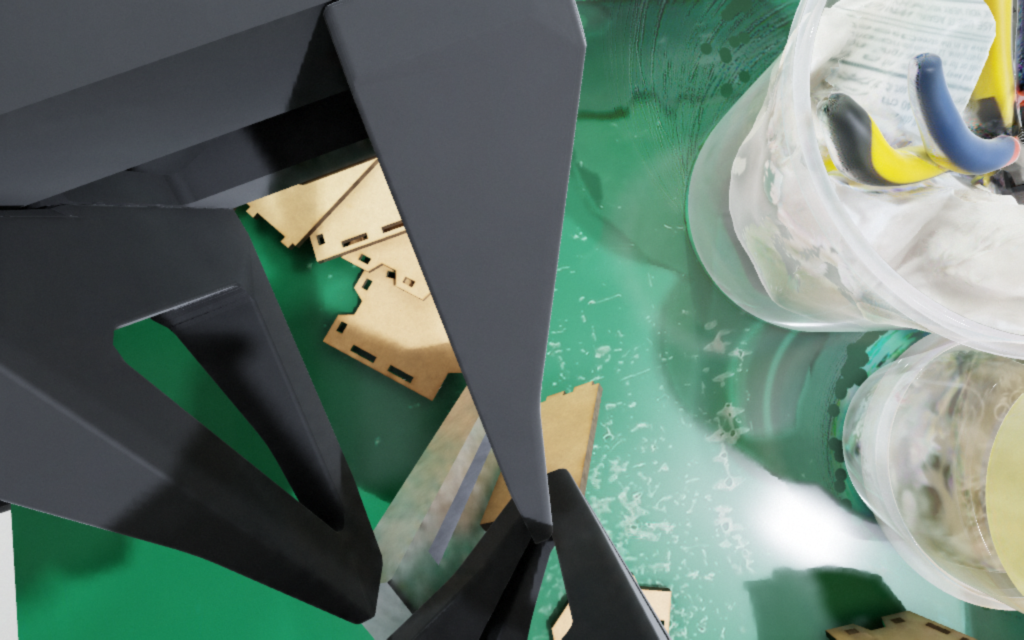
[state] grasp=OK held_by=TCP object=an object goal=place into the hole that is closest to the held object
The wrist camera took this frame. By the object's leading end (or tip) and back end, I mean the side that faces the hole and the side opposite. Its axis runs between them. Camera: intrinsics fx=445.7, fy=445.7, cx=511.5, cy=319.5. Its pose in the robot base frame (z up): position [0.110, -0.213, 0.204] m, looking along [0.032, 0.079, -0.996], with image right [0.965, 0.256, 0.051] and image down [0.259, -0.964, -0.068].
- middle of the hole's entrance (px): (474, 470)
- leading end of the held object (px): (508, 460)
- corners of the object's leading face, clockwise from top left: (526, 407), (529, 413), (485, 531), (479, 524)
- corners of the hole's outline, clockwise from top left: (498, 406), (505, 416), (438, 565), (428, 551)
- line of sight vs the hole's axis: 55.6°
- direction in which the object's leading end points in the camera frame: [-0.81, 0.37, 0.45]
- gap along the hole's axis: 2.2 mm
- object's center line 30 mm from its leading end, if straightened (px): (590, 437)
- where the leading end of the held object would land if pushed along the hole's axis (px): (503, 461)
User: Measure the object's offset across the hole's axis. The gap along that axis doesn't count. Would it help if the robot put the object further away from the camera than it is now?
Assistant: No
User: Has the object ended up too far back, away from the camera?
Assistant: Yes
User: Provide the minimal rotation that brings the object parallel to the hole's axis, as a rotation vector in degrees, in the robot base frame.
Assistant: [-2, 3, -1]
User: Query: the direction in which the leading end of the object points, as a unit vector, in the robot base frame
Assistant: [-0.67, -0.53, -0.52]
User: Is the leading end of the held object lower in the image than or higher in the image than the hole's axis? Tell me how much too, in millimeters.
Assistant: higher, 0.2 mm
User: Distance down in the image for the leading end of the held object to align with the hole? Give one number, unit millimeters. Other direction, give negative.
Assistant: 0.2
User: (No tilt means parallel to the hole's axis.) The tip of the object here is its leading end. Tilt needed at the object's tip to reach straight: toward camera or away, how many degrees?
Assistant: Toward, 3.4°
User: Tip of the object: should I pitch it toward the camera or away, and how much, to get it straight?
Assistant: Toward, 3.4°
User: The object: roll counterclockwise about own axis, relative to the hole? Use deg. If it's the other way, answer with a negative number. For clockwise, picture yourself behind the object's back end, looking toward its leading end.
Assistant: 2.2
